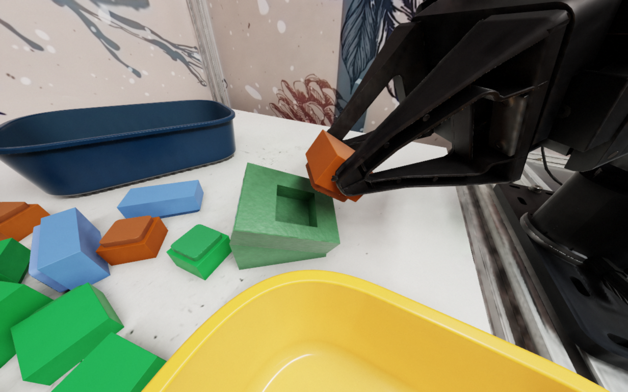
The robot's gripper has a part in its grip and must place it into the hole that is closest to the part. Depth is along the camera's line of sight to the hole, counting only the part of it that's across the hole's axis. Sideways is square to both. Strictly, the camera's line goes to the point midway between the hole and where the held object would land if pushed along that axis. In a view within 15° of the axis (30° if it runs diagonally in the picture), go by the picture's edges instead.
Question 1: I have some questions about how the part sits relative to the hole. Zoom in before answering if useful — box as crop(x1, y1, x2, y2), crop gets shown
crop(240, 150, 370, 280)
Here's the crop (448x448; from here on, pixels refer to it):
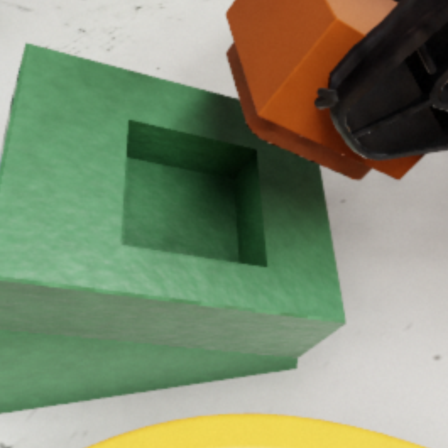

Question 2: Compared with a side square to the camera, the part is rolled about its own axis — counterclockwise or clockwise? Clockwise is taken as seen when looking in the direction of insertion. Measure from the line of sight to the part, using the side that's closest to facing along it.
Counterclockwise
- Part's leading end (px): [292, 114]
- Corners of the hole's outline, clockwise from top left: [128, 119], [256, 149], [267, 267], [120, 244]
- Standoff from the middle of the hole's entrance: 38.5 mm
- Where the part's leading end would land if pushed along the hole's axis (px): [213, 218]

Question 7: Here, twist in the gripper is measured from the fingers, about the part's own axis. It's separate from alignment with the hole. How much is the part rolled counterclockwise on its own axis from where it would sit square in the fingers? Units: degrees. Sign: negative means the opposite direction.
0

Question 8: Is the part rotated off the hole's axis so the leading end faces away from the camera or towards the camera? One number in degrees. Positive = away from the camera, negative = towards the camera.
-17

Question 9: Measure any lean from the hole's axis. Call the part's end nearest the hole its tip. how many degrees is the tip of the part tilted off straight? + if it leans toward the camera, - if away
+17°
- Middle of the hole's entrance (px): [196, 191]
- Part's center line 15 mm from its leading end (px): [343, 54]

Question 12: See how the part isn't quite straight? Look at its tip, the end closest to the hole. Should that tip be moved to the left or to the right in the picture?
Right

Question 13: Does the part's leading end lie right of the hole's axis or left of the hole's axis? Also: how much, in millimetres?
6.7 mm right

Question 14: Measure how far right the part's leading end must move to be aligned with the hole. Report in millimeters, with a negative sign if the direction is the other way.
-6.7

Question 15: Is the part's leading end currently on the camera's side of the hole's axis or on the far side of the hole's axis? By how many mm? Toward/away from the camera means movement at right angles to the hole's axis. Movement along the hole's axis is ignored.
3.4 mm to the camera's side
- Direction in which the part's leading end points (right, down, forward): [-0.57, 0.68, 0.46]
